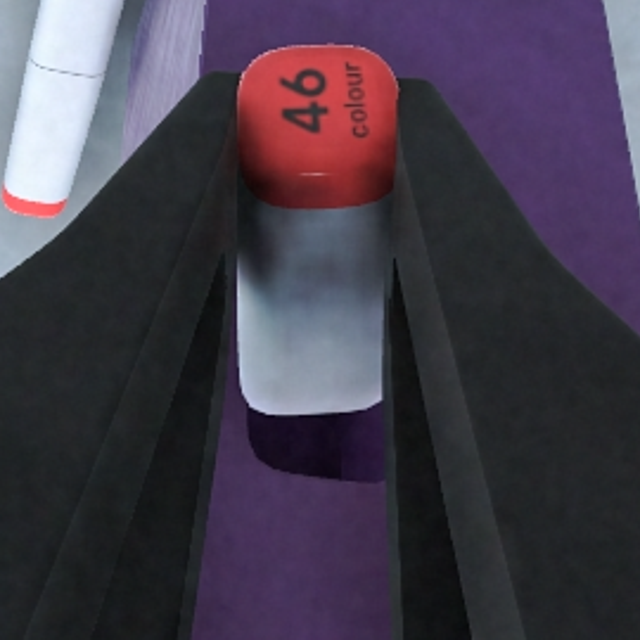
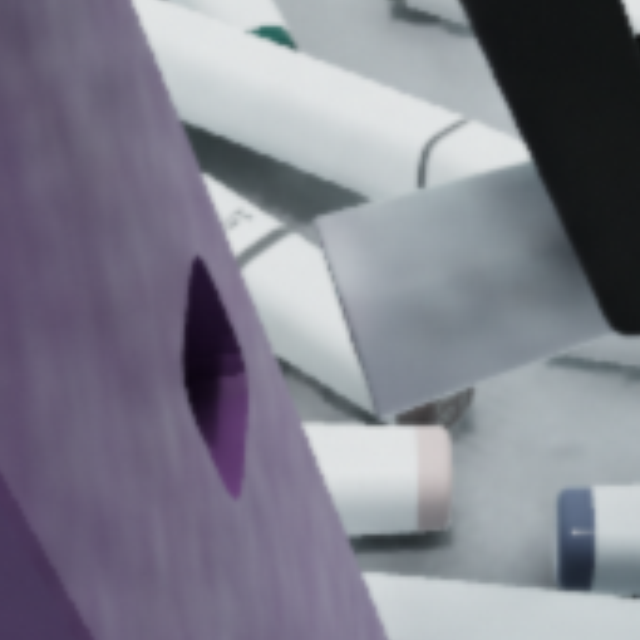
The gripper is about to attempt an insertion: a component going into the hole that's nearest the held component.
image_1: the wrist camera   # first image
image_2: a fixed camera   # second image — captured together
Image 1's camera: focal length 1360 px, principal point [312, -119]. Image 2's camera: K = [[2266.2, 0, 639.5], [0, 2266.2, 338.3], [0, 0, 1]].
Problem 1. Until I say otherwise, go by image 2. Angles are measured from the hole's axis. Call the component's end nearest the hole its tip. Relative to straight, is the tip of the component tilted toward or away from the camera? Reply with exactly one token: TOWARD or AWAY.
TOWARD

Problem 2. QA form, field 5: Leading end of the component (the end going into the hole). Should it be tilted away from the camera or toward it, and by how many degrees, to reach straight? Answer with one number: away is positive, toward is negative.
12°

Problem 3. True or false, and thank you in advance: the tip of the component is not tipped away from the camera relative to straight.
True

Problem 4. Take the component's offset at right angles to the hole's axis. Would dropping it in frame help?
Yes

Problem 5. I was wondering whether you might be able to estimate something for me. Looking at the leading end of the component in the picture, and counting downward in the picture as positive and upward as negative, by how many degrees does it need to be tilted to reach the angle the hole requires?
-9°

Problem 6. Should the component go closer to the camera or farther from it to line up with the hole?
Closer
